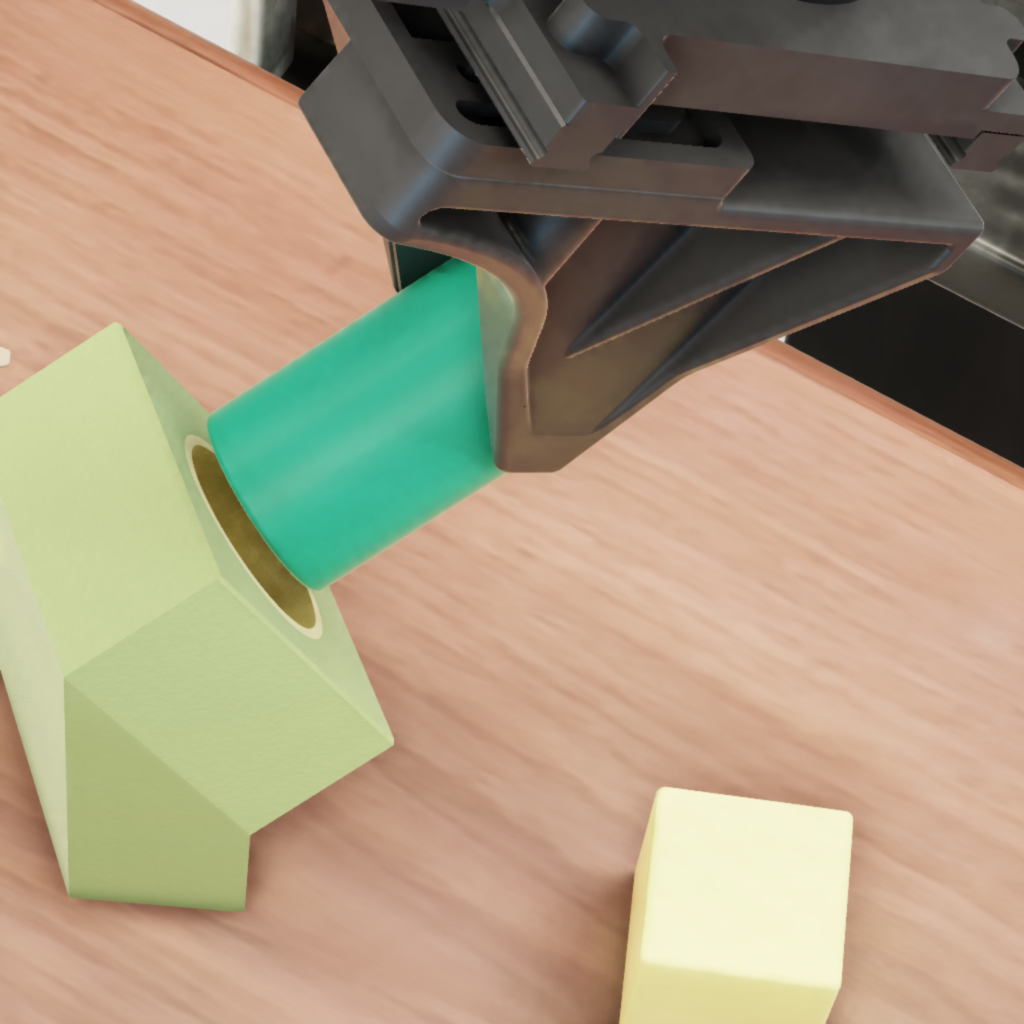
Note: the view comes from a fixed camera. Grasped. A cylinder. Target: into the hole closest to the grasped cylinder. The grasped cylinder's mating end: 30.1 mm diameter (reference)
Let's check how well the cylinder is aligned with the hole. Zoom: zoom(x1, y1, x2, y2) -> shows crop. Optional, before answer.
zoom(60, 240, 550, 730)
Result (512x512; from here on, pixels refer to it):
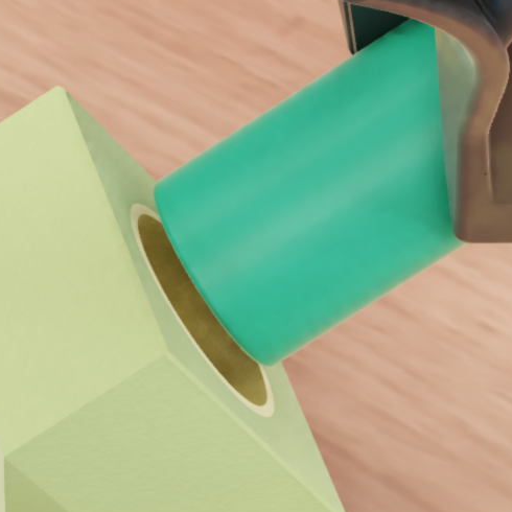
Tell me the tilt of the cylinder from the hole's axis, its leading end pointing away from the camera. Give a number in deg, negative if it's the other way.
-1
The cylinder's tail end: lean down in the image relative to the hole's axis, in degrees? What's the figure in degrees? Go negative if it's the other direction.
1
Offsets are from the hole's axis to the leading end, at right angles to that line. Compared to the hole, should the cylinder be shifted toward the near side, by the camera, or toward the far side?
Toward the near side, 2.0 mm.
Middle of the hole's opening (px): (203, 309)
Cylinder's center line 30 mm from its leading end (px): (396, 161)
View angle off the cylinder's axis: 80°
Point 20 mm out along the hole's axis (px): (325, 231)
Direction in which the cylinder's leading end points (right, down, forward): [-0.85, 0.52, 0.12]
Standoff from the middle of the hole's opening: 3.0 mm
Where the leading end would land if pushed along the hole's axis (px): (192, 288)
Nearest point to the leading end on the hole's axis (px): (221, 298)
